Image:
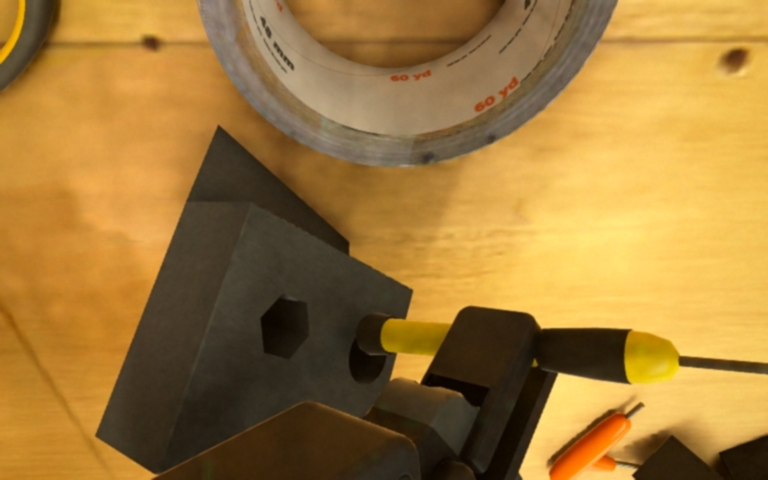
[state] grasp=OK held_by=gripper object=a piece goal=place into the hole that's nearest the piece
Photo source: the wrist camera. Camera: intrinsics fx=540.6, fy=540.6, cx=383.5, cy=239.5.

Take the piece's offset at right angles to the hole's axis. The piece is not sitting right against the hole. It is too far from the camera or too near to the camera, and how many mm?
Too near to the camera, by 9 mm.
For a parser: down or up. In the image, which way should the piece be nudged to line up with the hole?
down
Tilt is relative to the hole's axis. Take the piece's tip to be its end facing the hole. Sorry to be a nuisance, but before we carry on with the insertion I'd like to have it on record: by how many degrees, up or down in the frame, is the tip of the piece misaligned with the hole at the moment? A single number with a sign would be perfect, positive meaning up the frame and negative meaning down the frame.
-4.7°
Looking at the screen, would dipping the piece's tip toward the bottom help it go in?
No
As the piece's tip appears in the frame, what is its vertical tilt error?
Tip tilted down
